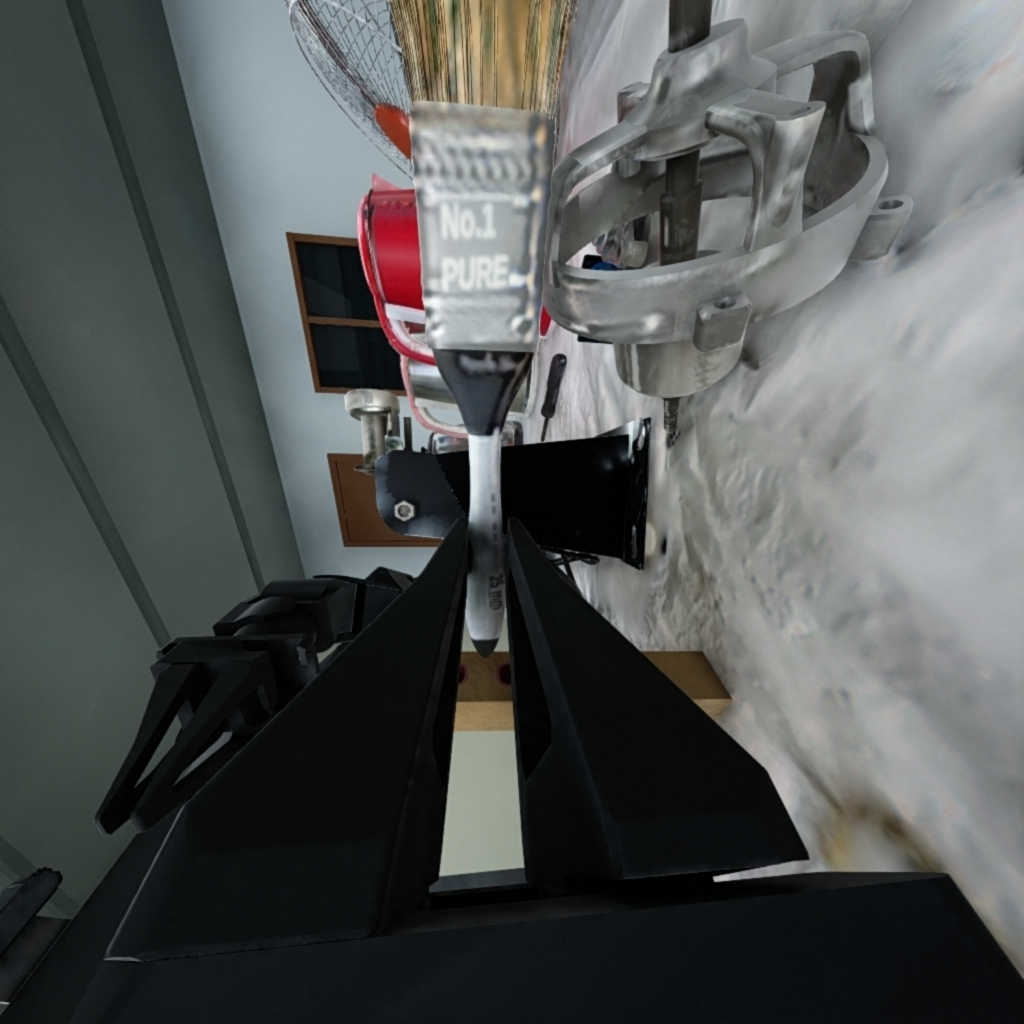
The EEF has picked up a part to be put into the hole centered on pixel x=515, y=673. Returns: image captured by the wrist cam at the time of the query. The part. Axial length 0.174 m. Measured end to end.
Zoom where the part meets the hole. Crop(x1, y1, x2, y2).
crop(400, 550, 570, 720)
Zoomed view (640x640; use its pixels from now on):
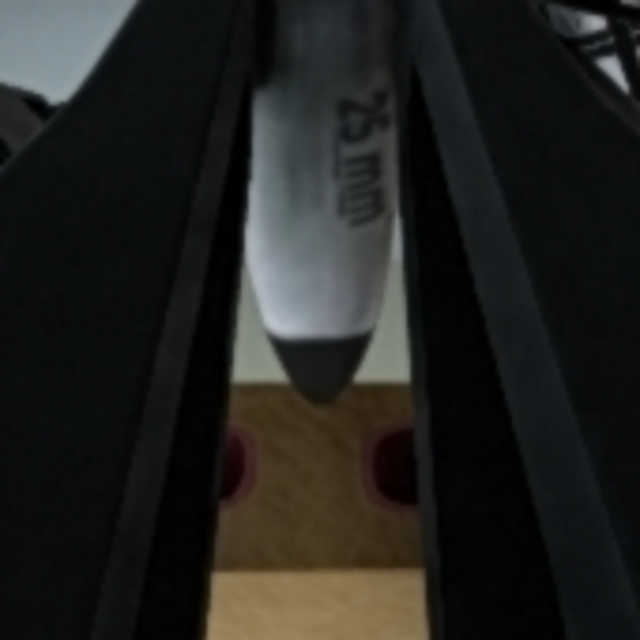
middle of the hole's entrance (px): [435, 465]
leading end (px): [322, 392]
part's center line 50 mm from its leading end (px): [308, 25]
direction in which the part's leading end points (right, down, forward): [-0.02, 0.86, 0.51]
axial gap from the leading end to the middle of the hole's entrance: 7.3 mm
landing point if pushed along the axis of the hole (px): [321, 433]
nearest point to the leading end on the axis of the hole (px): [440, 423]
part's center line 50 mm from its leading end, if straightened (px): [331, 26]
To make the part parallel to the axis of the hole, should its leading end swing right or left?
left
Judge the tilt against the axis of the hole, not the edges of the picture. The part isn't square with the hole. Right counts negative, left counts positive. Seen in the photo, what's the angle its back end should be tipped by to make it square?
-2°
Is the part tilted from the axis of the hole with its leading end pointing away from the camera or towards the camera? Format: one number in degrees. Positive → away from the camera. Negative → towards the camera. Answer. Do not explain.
0
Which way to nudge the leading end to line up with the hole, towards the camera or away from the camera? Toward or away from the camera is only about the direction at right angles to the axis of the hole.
towards
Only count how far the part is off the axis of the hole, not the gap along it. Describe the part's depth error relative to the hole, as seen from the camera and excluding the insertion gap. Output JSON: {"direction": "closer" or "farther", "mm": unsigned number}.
{"direction": "farther", "mm": 2.8}
